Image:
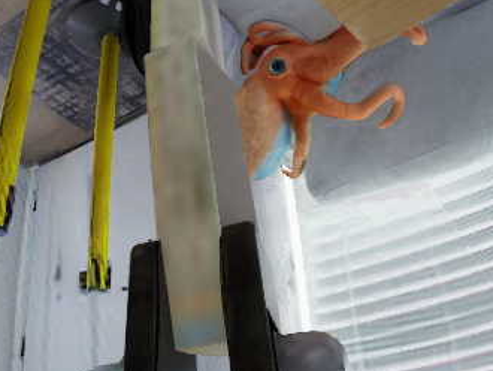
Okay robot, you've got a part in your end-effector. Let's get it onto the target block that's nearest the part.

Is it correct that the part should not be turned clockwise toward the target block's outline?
No
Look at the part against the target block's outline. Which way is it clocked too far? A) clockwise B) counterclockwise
B
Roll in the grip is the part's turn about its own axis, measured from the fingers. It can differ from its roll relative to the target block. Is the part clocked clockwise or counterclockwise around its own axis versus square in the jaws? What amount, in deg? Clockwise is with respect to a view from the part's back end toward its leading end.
11° counterclockwise
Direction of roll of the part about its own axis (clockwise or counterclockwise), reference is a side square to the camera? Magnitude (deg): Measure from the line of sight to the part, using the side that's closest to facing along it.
24° counterclockwise
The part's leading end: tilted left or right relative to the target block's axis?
Left
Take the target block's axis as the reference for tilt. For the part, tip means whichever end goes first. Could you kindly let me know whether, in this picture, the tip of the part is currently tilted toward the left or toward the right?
The tip is tilted toward the left.
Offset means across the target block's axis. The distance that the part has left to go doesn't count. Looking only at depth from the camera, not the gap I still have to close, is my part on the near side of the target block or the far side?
It's on the near side.
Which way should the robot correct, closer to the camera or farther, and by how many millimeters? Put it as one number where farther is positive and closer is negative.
+2 mm
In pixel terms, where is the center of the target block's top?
(190, 70)
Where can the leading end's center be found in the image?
(190, 68)
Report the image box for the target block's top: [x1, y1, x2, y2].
[148, 36, 227, 100]
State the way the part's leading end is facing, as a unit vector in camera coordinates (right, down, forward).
[-0.10, -0.82, 0.57]
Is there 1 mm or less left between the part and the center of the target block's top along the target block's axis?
Yes
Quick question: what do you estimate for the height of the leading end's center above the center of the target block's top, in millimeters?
1
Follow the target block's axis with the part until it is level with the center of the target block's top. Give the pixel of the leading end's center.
(189, 66)
